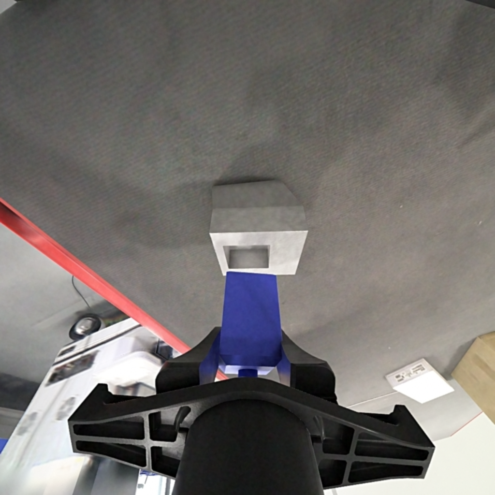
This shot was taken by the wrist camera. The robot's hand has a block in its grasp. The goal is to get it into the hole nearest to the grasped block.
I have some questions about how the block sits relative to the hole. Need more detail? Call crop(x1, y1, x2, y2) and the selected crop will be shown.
crop(140, 220, 320, 400)
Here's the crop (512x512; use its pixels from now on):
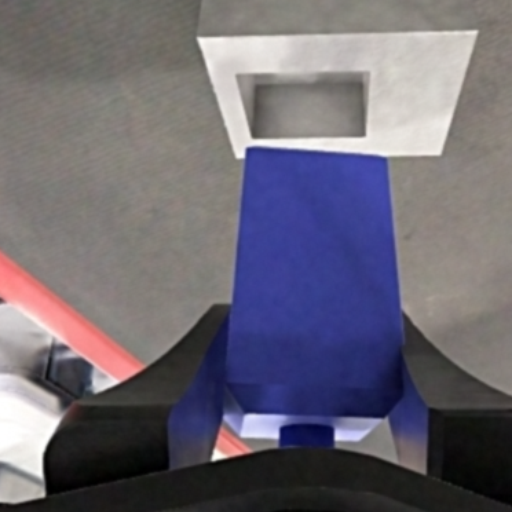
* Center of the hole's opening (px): (305, 108)
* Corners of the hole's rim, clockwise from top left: (234, 73), (370, 70), (365, 137), (251, 139)
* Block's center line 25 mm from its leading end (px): (308, 250)
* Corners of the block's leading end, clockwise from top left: (247, 142), (385, 152), (359, 215), (242, 207)
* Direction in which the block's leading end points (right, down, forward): [0.01, -0.77, 0.64]
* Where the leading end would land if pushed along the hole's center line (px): (309, 106)
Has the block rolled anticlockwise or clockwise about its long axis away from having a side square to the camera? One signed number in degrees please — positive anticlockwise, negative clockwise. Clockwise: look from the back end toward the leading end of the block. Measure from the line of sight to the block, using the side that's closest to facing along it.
-7
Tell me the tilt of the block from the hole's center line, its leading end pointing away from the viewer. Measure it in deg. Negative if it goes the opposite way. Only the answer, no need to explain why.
5
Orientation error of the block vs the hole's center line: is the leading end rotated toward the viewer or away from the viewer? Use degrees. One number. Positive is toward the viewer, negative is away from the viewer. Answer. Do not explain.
-5
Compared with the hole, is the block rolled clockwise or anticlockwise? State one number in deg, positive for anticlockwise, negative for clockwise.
-10
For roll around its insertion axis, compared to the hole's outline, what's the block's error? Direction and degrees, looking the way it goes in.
Clockwise 10°
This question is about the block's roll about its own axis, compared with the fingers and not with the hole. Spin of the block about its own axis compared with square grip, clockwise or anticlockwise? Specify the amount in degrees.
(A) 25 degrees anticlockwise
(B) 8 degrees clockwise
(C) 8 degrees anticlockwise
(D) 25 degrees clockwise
B
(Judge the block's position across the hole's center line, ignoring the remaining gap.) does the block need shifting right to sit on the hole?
no
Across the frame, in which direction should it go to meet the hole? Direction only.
left
